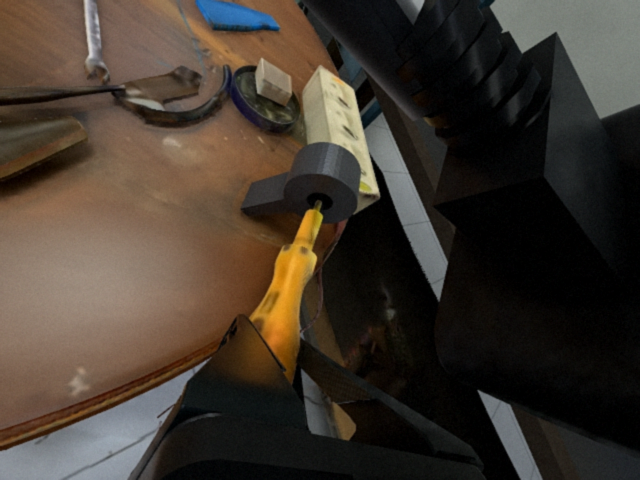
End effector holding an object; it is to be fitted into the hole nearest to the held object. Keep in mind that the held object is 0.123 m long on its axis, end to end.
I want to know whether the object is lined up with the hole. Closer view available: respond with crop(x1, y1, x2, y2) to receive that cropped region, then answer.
crop(270, 170, 370, 270)
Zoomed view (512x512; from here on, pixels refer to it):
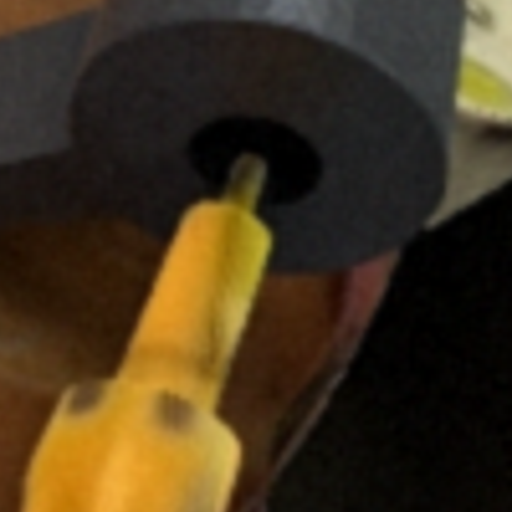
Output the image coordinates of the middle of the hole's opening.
(254, 163)
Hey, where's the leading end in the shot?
(251, 165)
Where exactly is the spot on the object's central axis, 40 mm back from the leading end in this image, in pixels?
(155, 431)
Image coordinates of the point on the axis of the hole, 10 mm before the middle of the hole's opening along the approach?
(240, 224)
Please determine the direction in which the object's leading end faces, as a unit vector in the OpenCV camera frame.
[0.27, -0.82, 0.51]
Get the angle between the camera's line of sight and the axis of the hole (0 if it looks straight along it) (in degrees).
50°
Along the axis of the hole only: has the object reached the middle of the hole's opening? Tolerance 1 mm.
Yes
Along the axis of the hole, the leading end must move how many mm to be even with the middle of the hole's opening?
0.6 mm
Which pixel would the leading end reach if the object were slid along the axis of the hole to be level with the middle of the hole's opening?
(252, 162)
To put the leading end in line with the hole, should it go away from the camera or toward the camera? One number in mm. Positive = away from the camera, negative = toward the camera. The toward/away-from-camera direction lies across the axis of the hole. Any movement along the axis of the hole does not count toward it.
0.1
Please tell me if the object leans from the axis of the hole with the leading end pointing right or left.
Right
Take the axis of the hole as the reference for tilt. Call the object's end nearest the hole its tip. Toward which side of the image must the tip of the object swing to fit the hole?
Left
